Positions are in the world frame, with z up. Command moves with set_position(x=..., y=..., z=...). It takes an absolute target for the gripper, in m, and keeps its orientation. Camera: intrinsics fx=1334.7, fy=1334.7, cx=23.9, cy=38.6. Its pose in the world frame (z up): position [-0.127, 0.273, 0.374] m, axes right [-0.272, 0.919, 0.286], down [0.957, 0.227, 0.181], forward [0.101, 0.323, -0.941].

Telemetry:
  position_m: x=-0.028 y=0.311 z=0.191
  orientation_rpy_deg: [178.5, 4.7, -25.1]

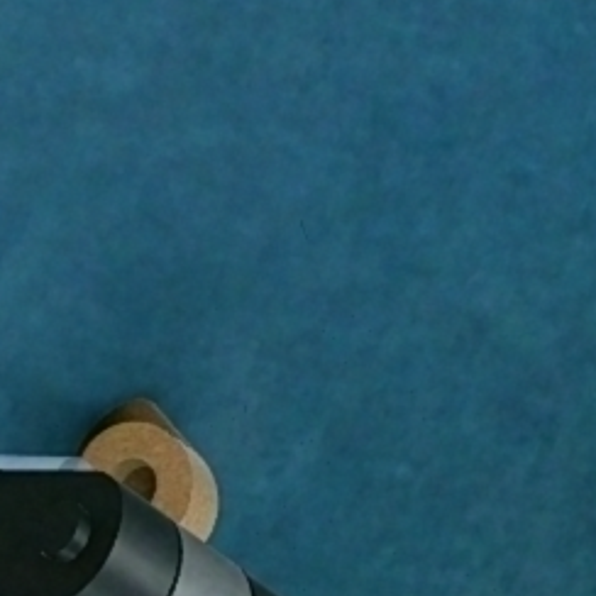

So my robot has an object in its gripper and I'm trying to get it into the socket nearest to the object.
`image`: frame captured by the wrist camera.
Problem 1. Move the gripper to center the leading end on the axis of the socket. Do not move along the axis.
set_position(x=-0.034, y=0.314, z=0.191)
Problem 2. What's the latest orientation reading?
[178.5, 4.7, -25.1]
